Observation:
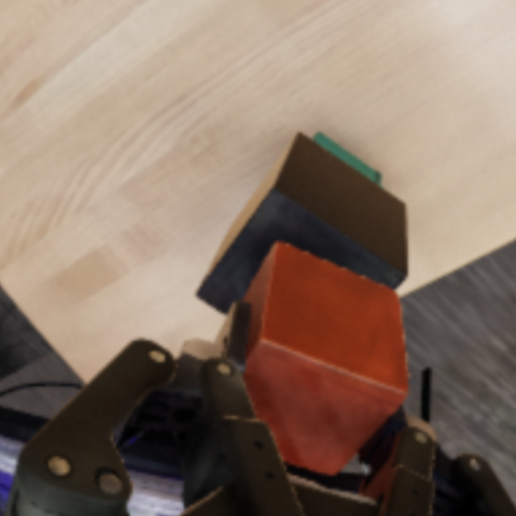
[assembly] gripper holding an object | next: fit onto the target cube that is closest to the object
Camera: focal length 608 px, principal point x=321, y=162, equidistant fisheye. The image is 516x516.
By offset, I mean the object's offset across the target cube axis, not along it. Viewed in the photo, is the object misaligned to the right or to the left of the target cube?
Right
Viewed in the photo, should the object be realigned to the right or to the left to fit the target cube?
Left
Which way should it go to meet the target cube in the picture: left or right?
Left
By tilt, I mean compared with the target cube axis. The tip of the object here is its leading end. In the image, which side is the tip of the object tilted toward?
Left
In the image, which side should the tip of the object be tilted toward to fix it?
Right
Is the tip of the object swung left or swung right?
It's swung left.
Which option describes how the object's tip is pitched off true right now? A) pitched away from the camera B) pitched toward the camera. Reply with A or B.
B
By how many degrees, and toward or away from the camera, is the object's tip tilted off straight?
3 degrees, toward the camera.
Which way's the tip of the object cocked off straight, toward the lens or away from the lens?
Toward
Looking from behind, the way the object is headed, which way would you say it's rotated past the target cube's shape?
Counterclockwise.
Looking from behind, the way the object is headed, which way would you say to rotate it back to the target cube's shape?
Clockwise.
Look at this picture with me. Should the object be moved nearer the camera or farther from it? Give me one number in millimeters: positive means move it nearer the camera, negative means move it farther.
-7.8 mm
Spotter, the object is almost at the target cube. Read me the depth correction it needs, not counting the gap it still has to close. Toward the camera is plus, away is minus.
-7.8 mm
